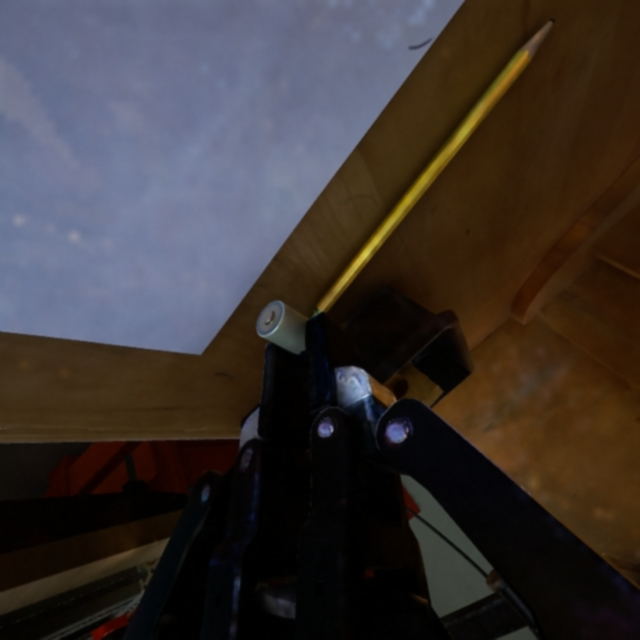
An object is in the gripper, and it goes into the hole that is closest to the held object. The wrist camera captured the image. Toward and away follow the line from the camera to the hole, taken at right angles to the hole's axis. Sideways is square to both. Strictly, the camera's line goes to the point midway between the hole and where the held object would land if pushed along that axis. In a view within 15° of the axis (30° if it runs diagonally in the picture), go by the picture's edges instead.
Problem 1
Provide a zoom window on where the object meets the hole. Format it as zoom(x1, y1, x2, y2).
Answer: zoom(210, 220, 430, 440)
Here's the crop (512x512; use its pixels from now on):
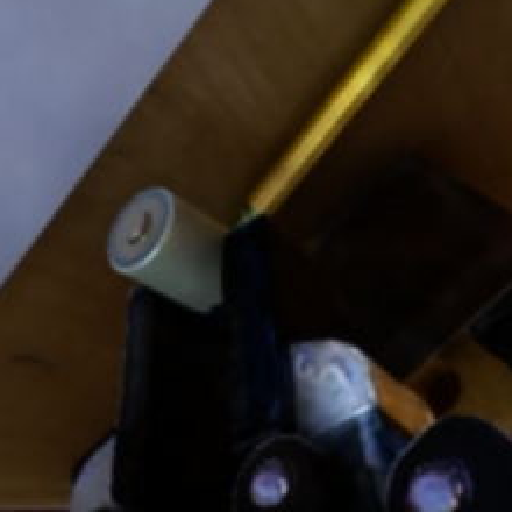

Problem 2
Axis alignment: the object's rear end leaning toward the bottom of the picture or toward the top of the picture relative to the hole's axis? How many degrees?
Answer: up, 1 degree

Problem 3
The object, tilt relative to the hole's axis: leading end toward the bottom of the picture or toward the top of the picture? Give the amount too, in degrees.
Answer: down, 1 degree

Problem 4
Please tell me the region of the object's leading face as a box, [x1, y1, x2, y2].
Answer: [295, 302, 354, 370]

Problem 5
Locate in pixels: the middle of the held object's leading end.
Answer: [324, 335]

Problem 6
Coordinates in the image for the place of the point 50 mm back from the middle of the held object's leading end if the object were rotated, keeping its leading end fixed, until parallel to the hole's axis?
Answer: [184, 260]

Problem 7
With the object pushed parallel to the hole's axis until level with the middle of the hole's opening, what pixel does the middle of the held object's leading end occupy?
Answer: [406, 380]

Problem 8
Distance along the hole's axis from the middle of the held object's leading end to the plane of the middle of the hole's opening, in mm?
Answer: 56.9 mm

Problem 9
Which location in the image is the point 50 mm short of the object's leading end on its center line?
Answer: [134, 225]

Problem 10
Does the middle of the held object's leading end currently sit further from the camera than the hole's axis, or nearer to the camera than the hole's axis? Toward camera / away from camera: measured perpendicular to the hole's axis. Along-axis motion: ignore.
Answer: further

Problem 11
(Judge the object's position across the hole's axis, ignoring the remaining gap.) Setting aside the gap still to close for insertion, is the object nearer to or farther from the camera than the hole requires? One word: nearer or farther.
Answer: farther

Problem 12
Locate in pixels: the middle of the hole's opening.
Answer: [431, 386]

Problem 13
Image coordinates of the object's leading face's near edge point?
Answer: [349, 349]

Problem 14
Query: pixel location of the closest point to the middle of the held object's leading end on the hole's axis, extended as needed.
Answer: [355, 342]

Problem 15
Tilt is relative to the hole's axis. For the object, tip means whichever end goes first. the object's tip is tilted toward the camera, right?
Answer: yes

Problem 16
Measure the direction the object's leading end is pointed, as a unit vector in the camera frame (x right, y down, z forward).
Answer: [0.63, 0.43, 0.65]
